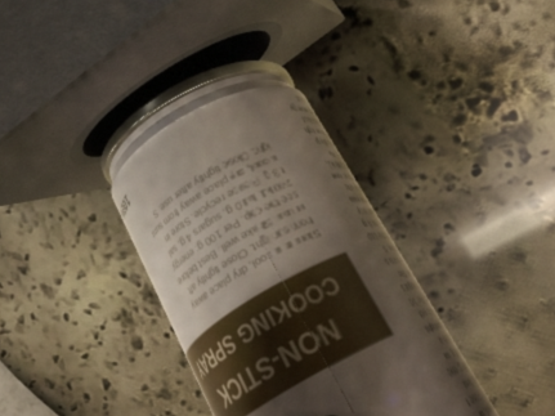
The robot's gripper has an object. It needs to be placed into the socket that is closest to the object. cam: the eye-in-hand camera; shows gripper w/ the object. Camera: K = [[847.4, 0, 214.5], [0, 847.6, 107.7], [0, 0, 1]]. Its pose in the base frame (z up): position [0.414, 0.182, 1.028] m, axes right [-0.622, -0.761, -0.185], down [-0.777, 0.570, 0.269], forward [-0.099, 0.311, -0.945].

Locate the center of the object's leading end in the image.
(197, 125)
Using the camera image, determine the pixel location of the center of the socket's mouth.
(178, 96)
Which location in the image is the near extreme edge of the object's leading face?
(173, 84)
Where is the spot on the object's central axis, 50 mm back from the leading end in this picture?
(294, 308)
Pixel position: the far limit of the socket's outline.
(191, 115)
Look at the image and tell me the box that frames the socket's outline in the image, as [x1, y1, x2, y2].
[82, 30, 270, 156]
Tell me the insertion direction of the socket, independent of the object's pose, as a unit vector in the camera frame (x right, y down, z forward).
[-0.53, -0.82, 0.20]
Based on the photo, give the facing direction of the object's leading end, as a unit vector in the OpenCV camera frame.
[-0.44, -0.80, 0.41]
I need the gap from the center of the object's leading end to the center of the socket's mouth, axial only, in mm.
7.7 mm
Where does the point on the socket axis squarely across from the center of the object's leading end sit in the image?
(195, 122)
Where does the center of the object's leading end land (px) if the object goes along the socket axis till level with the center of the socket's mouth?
(181, 99)
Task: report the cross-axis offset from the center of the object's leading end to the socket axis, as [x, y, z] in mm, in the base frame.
[1.2, -1.3, 3.5]
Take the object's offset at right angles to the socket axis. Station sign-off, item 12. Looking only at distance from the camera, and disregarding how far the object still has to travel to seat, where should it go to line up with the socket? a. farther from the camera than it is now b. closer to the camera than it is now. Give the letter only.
b
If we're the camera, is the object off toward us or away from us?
away from us
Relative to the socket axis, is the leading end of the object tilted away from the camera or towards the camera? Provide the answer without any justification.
Away
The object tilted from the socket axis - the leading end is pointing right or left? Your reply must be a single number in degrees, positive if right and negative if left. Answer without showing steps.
4
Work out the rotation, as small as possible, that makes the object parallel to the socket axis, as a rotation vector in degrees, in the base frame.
[0, -13, 0]
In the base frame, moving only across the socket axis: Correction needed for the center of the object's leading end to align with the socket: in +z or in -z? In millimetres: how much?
+z, 3.5 mm
